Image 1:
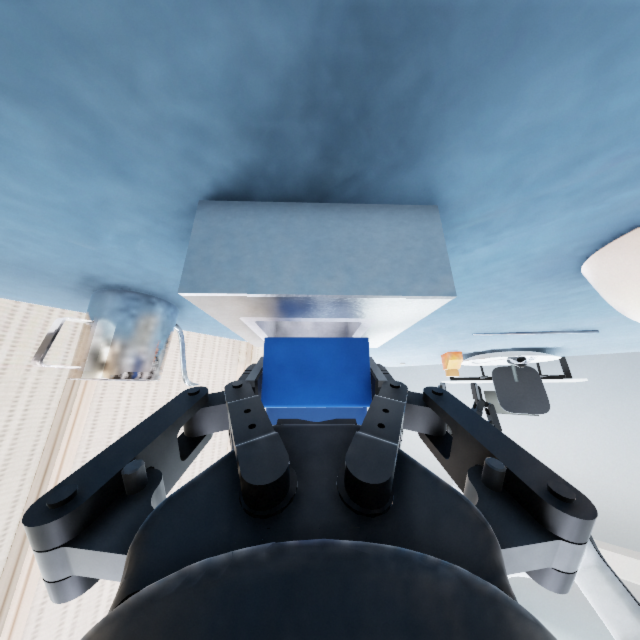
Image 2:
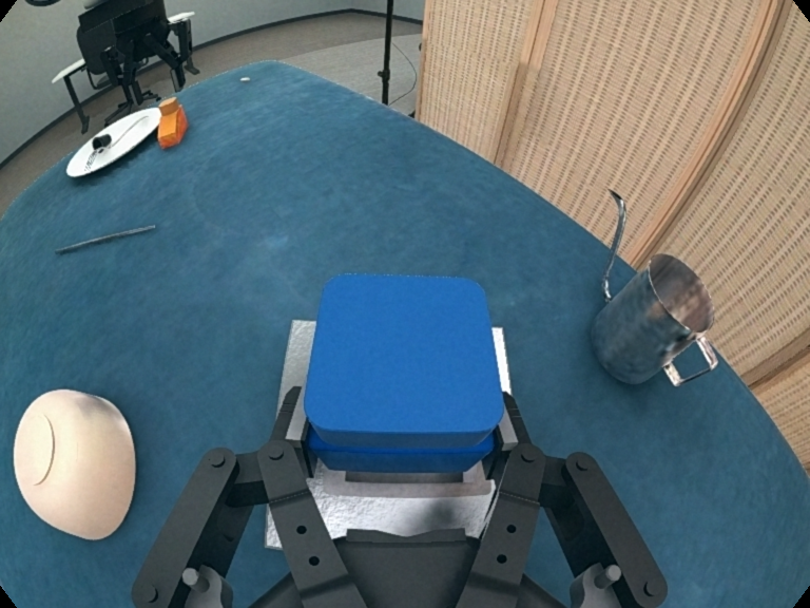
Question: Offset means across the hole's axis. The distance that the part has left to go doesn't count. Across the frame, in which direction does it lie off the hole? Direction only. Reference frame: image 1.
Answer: right
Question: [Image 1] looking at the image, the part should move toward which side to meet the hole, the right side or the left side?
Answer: the left side
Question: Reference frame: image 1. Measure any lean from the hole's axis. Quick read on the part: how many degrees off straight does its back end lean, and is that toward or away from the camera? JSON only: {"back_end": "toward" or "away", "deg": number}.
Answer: {"back_end": "away", "deg": 5}
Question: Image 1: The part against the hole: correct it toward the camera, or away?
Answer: toward the camera
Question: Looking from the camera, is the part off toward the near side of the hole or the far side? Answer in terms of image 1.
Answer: Far side
